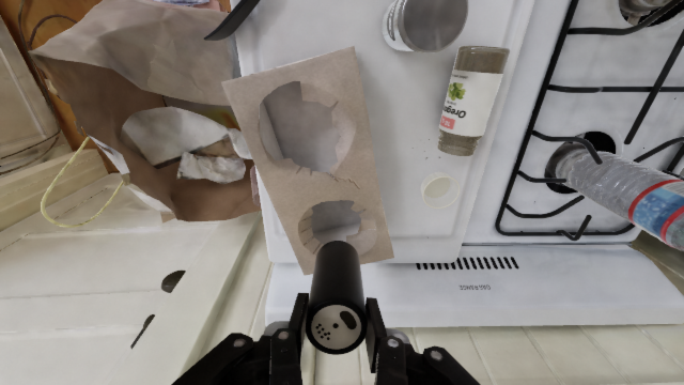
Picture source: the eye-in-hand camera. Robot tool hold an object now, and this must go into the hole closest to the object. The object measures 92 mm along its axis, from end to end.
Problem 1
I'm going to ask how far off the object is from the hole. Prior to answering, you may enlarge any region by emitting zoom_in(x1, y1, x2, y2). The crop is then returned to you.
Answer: zoom_in(200, 105, 480, 385)
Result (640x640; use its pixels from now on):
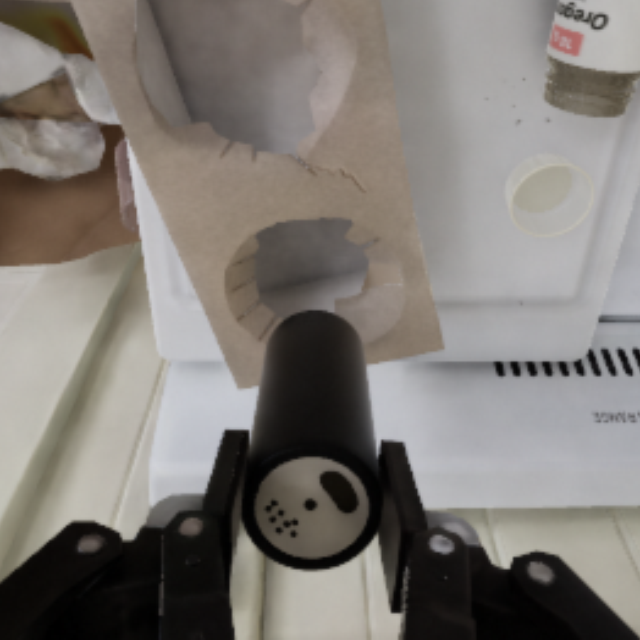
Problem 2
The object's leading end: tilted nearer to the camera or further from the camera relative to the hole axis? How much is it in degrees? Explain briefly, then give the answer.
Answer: Leading end at (314, 356)
50 mm back along its center line: (313, 422)
If it were straight, that would be at (315, 462)
The difference has a component of 32.8 px nearer to the camera
At about 2.07 px/mm, that's 32.8 / 2.07 = 15.8 mm
Its rear end leans asin(15.8 / 50) = 18° that way, so its leading end points further from the camera
=> further, 18°
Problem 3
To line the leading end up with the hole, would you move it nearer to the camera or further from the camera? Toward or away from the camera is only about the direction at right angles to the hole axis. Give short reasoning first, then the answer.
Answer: Leading end at (314, 356), hole at (315, 289)
Gap along the axis ≈ 39.8 mm
Pushed straight in, it lands at (314, 295)
Its miss has a component of 6.1 px further from the camera
Scale that way ≈ 1.73 px/mm
Offset = 6.1 / 1.73 = 3.5 mm
=> nearer
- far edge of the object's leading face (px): (314, 402)
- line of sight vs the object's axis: 25°
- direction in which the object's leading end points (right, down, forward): [-0.01, -0.18, 0.98]
